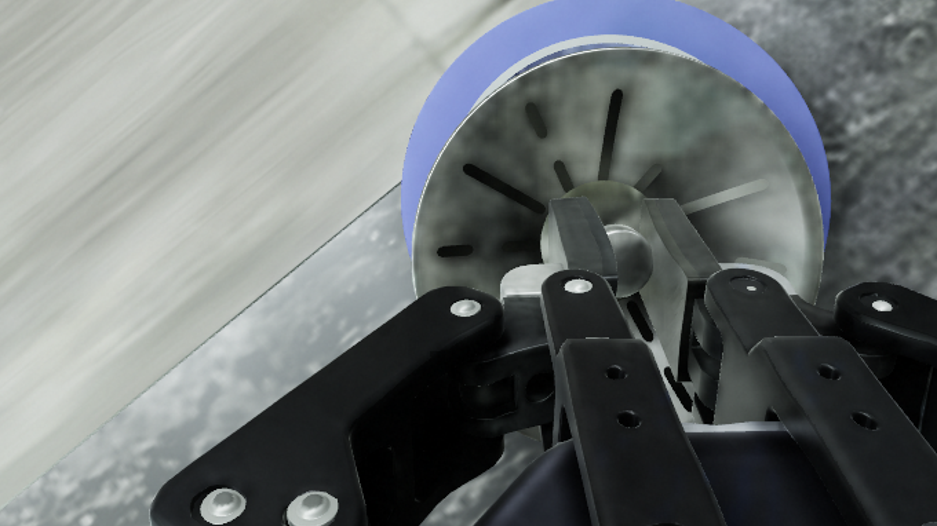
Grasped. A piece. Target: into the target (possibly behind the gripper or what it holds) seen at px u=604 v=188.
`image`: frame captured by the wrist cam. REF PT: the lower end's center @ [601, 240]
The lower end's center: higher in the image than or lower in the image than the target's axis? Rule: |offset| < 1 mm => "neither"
Lower

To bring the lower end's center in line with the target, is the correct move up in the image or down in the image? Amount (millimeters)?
14.9 mm up

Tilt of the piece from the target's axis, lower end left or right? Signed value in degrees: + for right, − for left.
-12

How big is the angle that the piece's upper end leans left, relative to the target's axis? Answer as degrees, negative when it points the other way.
-12

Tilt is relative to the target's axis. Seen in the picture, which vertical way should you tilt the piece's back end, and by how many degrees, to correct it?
Up, 18°

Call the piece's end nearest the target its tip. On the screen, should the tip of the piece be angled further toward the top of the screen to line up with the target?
No

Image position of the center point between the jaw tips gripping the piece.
[609, 240]

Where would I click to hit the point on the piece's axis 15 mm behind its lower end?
[617, 254]

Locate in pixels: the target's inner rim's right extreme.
[767, 183]

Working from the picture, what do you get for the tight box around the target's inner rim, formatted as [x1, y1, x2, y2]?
[455, 44, 765, 344]

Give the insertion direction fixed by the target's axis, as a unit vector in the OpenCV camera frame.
[0.18, 0.19, 0.97]

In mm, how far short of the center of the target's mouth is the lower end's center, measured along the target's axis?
Hard to tell when looking along the axis: probably 12 to 33 mm. A look from the side would settle it.
